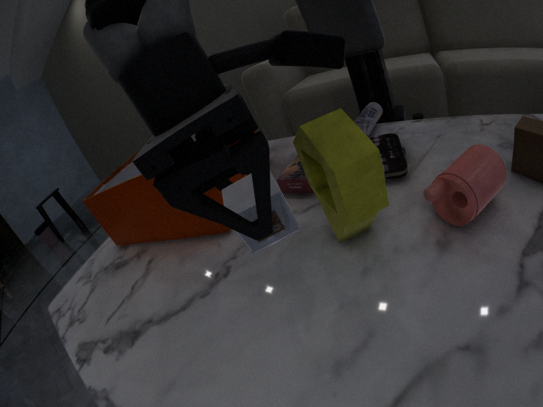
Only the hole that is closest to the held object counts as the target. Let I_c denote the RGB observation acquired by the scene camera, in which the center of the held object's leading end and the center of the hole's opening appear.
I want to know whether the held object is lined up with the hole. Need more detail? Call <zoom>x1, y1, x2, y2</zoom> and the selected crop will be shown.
<zoom>200, 110, 360, 270</zoom>
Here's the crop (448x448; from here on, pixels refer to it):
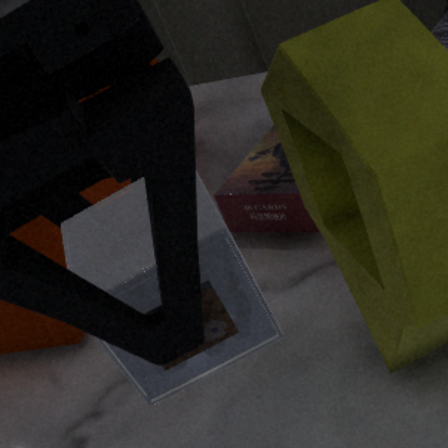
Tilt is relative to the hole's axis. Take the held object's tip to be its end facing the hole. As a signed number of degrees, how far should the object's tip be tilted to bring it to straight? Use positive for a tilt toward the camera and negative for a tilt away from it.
-5°
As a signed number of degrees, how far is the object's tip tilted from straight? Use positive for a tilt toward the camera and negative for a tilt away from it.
+5°
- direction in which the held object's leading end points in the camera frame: [0.88, -0.47, -0.06]
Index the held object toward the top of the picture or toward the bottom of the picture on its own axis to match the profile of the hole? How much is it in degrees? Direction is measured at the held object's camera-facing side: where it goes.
6 degrees up
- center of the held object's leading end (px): (235, 243)
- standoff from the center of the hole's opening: 31.4 mm
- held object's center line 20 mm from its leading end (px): (173, 276)
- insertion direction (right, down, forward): [0.90, -0.44, 0.02]
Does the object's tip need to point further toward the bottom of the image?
Yes
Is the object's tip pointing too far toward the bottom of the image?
No
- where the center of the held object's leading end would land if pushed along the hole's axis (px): (331, 195)
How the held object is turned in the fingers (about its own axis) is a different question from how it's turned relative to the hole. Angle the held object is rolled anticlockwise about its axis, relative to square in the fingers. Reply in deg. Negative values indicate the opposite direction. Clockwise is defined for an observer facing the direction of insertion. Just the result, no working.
-4
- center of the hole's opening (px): (331, 195)
